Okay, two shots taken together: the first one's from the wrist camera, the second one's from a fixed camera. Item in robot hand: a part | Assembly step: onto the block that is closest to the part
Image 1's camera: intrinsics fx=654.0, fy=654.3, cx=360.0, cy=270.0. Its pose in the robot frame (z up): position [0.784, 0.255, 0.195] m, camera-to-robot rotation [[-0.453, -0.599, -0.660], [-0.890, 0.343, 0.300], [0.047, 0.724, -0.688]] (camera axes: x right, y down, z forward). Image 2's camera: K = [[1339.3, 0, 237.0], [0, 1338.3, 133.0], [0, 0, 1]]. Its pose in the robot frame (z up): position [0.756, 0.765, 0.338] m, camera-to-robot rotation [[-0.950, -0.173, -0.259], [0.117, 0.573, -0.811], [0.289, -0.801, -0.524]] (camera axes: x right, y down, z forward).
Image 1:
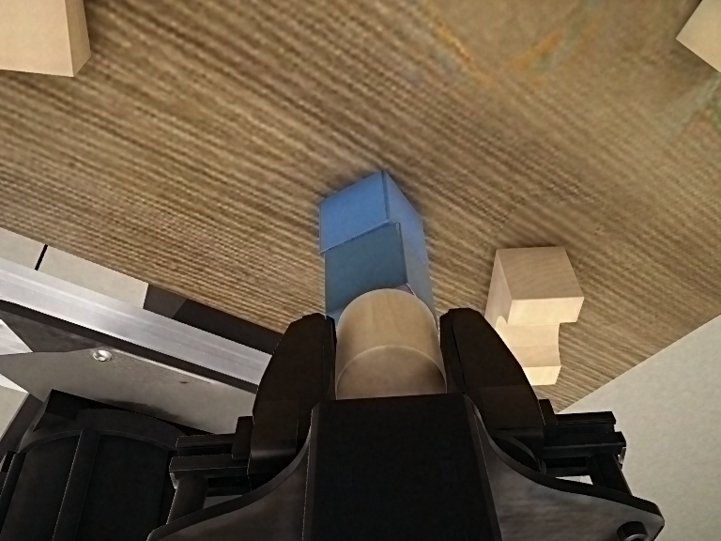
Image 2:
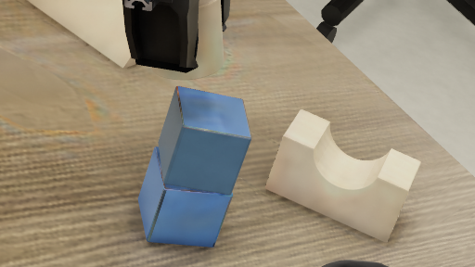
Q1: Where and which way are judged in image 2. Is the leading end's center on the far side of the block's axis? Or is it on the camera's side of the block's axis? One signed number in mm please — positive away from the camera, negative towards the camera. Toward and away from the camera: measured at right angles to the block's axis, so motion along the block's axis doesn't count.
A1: 2.4
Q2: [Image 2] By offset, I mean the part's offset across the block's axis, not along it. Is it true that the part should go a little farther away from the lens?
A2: No
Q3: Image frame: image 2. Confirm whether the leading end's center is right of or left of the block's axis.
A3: Left
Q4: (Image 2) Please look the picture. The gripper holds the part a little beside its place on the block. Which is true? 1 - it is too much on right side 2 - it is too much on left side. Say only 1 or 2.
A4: 2
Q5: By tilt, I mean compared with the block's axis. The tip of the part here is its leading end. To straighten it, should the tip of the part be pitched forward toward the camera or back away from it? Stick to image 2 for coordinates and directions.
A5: The tip should be pitched back away from the camera.
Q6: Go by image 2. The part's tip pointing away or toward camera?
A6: toward
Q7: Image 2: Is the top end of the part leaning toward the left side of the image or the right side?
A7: Left side
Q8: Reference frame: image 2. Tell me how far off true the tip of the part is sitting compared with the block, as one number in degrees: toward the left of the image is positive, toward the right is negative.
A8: -19.9°
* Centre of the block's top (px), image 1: (384, 325)
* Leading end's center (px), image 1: (386, 331)
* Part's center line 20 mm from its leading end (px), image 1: (389, 371)
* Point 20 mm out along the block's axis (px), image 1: (388, 375)
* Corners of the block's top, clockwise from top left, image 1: (322, 315), (407, 284), (442, 334), (363, 361)
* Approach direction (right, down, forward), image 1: [-0.05, -0.72, 0.69]
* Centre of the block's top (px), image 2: (213, 111)
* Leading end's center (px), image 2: (187, 64)
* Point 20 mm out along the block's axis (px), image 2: (227, 70)
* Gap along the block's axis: 15.4 mm
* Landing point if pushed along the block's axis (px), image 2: (177, 95)
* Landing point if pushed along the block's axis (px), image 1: (382, 292)
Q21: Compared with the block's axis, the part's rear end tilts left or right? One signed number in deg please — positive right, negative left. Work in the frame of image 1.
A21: -0.5
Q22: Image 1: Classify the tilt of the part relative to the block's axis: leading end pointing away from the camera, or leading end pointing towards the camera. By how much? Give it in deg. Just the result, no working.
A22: 20.0° away
